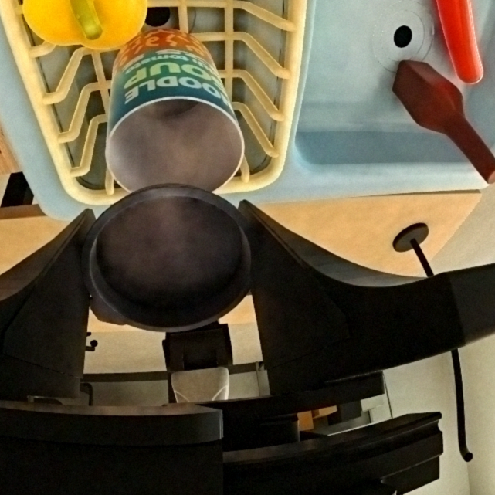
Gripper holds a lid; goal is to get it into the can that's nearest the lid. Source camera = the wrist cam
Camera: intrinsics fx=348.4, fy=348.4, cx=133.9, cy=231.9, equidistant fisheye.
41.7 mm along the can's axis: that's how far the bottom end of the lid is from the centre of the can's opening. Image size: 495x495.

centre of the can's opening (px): [175, 156]
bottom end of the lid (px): [169, 252]
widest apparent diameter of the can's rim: 134 px
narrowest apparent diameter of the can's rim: 103 px
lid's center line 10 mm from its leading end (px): [170, 267]
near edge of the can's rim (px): [169, 98]
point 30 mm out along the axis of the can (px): [182, 207]
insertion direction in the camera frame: [-0.01, -0.80, 0.61]
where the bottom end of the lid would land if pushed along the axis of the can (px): [163, 178]
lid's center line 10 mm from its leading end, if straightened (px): [171, 274]
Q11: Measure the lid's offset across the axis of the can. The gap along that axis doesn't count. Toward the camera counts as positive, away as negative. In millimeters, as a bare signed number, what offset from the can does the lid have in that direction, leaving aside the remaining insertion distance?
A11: -12.7
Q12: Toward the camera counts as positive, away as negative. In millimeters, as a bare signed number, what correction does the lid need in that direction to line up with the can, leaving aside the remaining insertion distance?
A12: 12.7
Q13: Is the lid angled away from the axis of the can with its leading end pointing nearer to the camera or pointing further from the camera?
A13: further
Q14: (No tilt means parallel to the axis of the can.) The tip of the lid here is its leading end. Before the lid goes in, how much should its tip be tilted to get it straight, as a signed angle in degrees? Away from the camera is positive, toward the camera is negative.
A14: -22°
